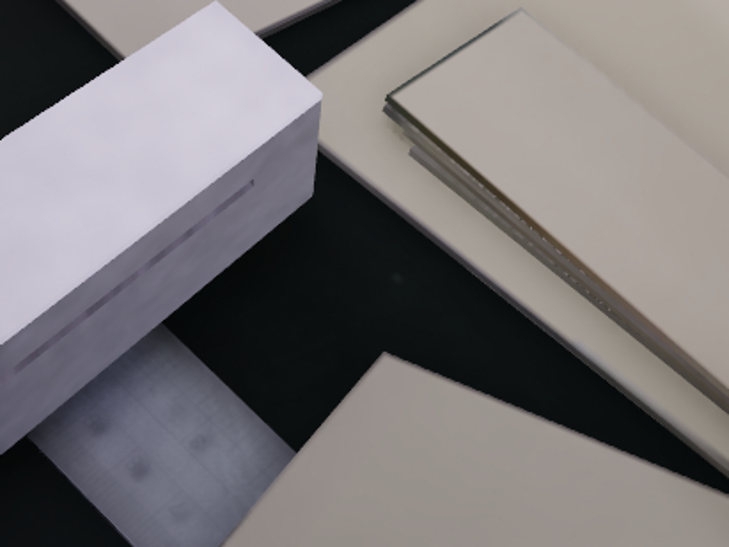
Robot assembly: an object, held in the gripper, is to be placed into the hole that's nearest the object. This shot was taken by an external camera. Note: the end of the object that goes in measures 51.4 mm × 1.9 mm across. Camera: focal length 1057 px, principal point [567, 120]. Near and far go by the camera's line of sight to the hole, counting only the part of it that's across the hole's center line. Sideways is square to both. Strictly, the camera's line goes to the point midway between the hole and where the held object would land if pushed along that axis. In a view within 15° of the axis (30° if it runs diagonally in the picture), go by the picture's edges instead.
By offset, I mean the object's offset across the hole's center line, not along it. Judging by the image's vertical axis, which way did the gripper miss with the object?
Down
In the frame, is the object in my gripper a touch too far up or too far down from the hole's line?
down
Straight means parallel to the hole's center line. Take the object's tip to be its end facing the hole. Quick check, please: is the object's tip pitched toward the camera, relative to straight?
No
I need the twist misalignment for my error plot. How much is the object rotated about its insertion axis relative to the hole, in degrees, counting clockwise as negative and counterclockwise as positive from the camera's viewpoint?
-11°
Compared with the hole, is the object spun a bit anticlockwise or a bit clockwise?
clockwise
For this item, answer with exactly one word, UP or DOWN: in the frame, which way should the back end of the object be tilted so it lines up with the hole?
DOWN
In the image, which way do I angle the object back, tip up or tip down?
Tip up
